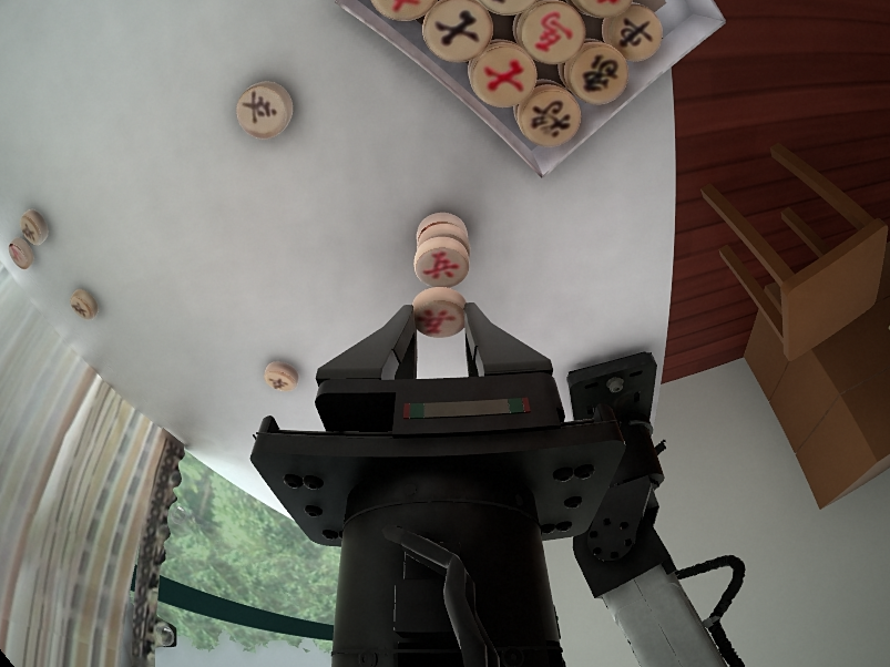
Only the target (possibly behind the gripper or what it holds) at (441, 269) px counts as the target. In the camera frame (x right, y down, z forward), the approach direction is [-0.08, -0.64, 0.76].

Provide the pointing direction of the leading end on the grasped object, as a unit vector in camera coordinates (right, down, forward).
[-0.08, -0.66, 0.75]
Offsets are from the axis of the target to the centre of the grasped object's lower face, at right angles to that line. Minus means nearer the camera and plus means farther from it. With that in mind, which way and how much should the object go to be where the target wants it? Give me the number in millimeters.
-12 mm
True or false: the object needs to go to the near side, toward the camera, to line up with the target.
True
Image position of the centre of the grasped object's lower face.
(439, 305)
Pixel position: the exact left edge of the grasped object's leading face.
(412, 305)
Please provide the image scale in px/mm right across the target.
2.1
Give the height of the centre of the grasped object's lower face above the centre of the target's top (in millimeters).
12 mm
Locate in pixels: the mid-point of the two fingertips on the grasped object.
(439, 315)
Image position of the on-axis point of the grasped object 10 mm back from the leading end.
(439, 321)
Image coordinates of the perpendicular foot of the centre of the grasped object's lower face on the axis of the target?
(442, 285)
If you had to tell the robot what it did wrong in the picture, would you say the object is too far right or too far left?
I'd say it's too far left.
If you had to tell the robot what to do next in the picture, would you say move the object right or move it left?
I'd say move it right.
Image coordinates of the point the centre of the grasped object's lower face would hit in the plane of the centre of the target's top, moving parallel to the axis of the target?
(439, 289)
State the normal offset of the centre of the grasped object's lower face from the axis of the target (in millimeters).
12 mm
